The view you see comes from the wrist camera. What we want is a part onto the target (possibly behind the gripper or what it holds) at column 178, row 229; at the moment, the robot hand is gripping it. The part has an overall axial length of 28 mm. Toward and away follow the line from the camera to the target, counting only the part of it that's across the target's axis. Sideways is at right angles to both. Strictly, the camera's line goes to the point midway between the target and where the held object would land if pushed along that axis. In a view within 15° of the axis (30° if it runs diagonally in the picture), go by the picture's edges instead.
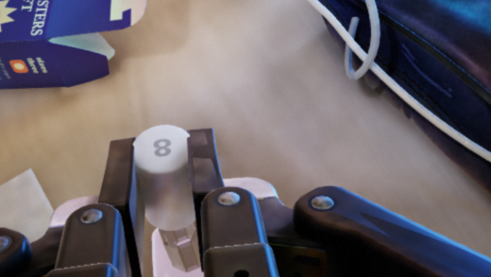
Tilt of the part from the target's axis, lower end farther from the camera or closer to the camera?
Closer
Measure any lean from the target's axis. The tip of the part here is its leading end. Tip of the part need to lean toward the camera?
No
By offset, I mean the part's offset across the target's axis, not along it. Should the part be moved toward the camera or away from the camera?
toward the camera
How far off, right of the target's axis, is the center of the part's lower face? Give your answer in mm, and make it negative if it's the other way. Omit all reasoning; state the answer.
0.8
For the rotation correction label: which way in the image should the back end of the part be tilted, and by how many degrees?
Left, 6°
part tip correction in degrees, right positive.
6
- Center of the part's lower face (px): [172, 205]
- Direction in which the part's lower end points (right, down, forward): [0.07, 0.71, 0.70]
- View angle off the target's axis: 22°
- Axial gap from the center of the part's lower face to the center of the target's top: 15.8 mm
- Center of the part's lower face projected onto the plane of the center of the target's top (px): [179, 224]
